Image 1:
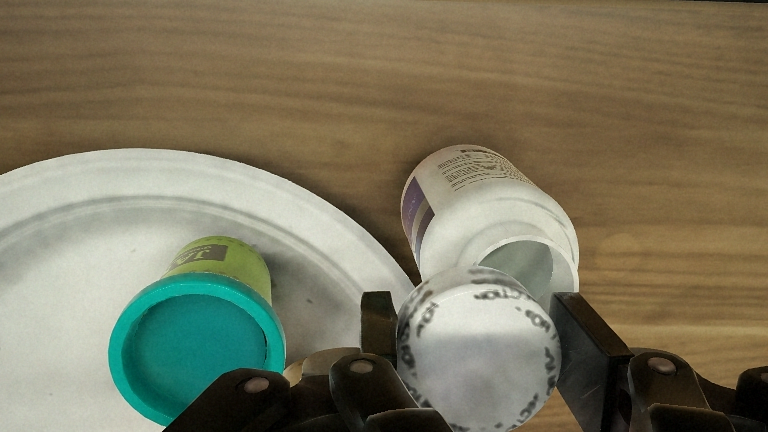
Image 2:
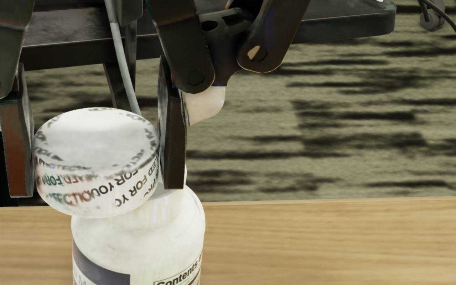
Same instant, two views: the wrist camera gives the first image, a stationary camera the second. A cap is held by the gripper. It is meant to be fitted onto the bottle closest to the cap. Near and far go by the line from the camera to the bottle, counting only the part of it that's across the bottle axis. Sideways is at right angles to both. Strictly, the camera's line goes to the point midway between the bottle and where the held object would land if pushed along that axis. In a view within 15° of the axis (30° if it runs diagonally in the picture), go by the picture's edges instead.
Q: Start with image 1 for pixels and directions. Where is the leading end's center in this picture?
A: (466, 334)
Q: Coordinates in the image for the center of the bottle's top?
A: (521, 292)
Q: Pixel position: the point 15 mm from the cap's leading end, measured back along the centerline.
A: (477, 359)
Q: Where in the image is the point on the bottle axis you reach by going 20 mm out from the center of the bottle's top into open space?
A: (545, 327)
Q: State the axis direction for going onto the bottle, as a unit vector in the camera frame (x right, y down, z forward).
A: [-0.08, -0.30, 0.95]
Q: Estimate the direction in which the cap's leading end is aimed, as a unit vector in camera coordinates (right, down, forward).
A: [-0.06, -0.22, 0.97]
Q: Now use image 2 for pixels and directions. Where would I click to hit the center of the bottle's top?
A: (140, 169)
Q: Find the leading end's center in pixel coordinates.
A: (97, 183)
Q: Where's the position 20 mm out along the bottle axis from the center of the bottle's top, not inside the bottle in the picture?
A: (142, 121)
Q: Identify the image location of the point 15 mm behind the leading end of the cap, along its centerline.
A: (96, 144)
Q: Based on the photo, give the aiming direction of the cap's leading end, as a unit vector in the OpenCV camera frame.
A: [-0.05, 0.83, 0.55]
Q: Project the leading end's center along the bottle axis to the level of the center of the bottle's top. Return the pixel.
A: (97, 191)
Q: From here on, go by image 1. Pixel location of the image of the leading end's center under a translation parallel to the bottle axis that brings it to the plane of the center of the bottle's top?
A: (463, 329)
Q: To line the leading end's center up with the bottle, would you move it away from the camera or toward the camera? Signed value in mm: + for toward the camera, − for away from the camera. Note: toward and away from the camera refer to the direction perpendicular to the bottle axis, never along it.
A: 1.7
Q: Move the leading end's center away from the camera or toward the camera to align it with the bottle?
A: toward
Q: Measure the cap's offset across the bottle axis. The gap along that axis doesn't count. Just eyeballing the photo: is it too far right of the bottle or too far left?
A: It's too far left.
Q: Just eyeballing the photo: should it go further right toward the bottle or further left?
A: It should go further right.
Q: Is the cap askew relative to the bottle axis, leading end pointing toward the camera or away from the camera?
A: away
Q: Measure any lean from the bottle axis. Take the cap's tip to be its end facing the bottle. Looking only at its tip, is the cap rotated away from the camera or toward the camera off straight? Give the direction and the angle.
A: Away from the camera, 5°
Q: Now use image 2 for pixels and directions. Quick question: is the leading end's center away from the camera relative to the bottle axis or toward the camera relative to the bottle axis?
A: toward
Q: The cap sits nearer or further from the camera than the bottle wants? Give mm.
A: Nearer, 11.1 mm.
